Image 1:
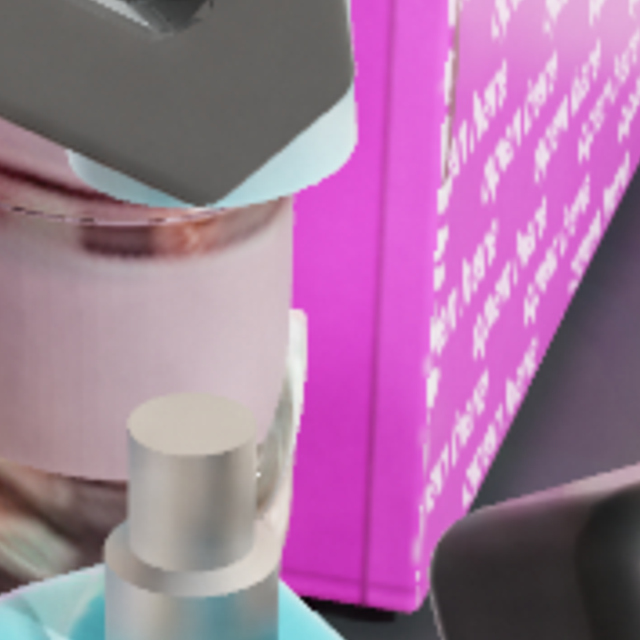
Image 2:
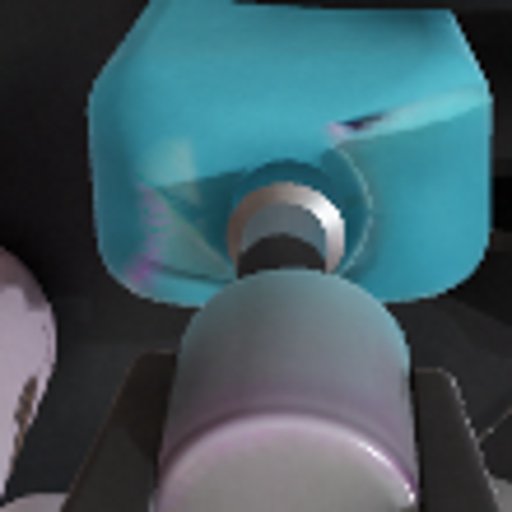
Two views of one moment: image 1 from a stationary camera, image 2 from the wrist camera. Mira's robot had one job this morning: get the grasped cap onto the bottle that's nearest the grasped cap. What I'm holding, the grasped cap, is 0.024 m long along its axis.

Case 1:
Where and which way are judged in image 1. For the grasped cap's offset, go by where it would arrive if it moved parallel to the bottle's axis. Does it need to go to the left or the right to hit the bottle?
left

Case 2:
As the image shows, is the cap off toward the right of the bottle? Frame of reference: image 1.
Yes

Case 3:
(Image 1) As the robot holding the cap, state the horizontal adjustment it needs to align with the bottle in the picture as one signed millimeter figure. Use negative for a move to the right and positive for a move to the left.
+1.4 mm

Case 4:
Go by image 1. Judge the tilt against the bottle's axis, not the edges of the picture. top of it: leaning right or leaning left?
left

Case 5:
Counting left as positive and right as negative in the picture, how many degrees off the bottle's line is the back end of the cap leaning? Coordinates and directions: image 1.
4°

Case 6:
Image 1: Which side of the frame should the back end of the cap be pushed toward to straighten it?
Right

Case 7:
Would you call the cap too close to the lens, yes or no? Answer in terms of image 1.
Yes
